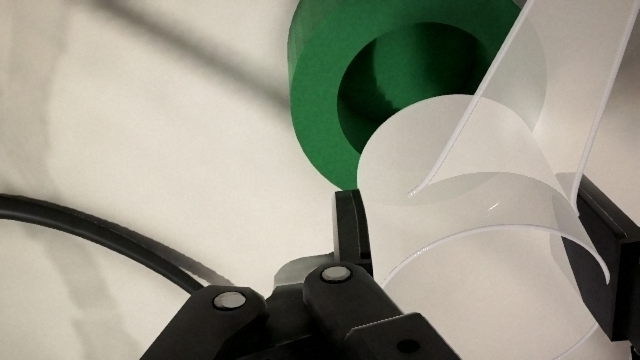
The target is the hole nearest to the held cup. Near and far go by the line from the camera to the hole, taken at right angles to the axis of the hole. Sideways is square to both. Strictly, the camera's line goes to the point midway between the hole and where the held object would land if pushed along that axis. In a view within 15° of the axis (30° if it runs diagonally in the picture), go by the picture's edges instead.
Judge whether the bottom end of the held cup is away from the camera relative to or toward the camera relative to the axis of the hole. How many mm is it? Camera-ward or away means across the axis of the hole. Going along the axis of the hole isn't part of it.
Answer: 2.3 mm away
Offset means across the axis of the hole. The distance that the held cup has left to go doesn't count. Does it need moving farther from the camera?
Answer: No.
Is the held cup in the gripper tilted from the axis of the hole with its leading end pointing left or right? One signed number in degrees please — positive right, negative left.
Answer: 3
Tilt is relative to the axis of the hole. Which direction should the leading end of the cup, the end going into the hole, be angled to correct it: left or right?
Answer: left
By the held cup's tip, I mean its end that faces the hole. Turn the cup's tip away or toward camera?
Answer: away
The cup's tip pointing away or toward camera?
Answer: toward
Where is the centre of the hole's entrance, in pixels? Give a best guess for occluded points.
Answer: (419, 101)
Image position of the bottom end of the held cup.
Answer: (444, 164)
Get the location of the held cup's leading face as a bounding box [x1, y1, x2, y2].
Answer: [358, 91, 529, 226]
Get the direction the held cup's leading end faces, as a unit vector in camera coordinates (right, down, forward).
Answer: [-0.05, -0.63, 0.77]
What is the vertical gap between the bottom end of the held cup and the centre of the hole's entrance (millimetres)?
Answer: 30.5
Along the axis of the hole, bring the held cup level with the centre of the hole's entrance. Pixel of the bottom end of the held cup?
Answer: (421, 108)
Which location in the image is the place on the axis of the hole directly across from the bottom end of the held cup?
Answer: (441, 156)
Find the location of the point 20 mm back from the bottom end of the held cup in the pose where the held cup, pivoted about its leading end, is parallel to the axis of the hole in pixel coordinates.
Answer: (462, 210)
